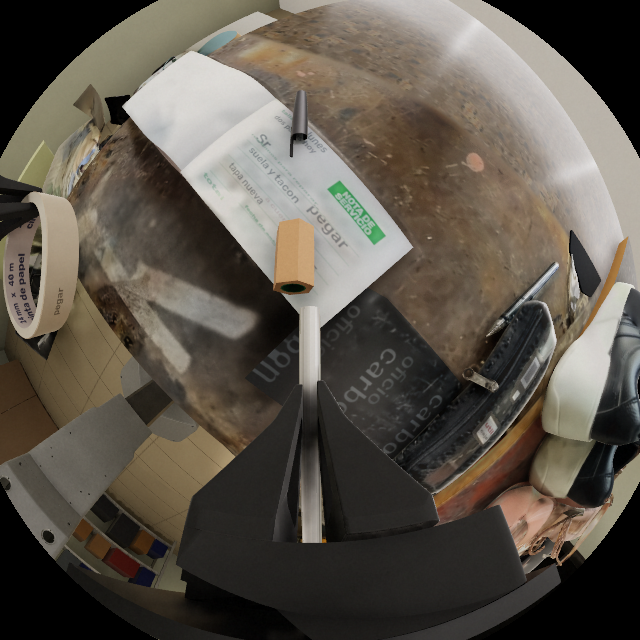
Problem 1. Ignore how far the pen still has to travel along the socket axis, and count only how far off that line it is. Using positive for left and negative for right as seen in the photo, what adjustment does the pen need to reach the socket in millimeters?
+8.4 mm
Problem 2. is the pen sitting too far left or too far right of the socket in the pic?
too far right
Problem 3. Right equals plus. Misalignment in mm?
8.4 mm
